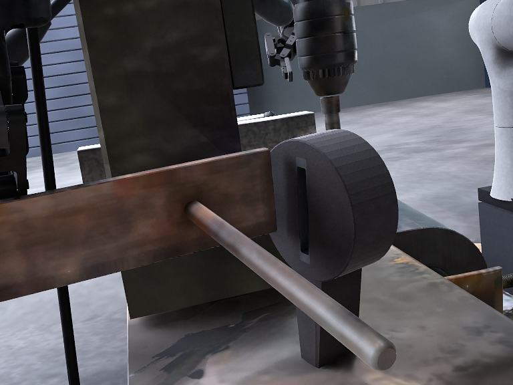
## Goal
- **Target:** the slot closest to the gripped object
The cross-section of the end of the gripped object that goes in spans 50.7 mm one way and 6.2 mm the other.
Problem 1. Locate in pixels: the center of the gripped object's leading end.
[272, 189]
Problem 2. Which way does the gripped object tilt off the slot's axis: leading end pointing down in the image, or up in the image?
Down
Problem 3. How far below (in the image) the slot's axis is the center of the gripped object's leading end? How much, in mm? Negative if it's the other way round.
-16.9
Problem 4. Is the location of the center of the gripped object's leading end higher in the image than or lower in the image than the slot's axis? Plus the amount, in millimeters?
Higher, 16.9 mm
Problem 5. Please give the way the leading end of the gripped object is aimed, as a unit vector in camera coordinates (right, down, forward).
[0.90, -0.20, 0.39]
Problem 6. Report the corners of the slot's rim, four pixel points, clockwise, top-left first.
[297, 166], [305, 168], [308, 255], [300, 251]
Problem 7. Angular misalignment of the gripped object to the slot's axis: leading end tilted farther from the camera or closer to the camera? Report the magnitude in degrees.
Closer, 10 degrees
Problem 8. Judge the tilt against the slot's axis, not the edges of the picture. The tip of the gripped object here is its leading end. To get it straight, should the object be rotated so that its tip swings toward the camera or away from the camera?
Away from the camera
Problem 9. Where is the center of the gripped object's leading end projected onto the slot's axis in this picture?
[295, 213]
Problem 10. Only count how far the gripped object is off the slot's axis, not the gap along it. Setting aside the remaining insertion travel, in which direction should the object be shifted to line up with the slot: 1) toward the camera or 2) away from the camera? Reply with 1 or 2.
1
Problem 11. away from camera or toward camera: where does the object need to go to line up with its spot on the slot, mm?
toward camera, 14.9 mm
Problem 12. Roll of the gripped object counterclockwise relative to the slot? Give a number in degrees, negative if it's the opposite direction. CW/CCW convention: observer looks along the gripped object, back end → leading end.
1
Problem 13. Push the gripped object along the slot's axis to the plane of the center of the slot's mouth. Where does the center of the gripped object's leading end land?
[280, 187]
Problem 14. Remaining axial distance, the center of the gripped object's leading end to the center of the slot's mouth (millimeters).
5.7 mm
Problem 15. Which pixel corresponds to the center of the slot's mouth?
[303, 211]
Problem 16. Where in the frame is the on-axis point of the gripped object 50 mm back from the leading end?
[191, 208]
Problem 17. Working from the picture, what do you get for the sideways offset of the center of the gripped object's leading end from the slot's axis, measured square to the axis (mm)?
22.5 mm
